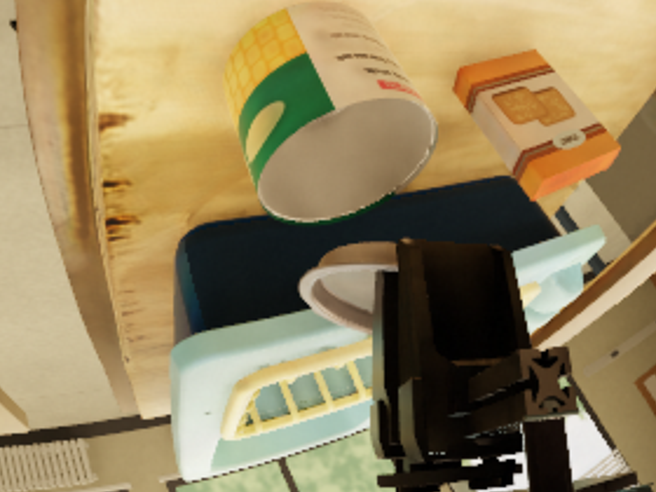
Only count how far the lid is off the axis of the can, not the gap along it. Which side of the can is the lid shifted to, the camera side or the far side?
The far side, 5.5 mm.
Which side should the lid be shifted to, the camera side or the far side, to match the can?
The camera side, 5.5 mm.
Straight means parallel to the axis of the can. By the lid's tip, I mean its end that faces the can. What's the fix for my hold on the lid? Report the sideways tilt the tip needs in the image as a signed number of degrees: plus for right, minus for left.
-33°
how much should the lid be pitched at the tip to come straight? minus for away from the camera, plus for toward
+10°
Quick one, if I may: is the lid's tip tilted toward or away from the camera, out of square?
Away
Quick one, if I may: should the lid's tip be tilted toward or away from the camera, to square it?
Toward
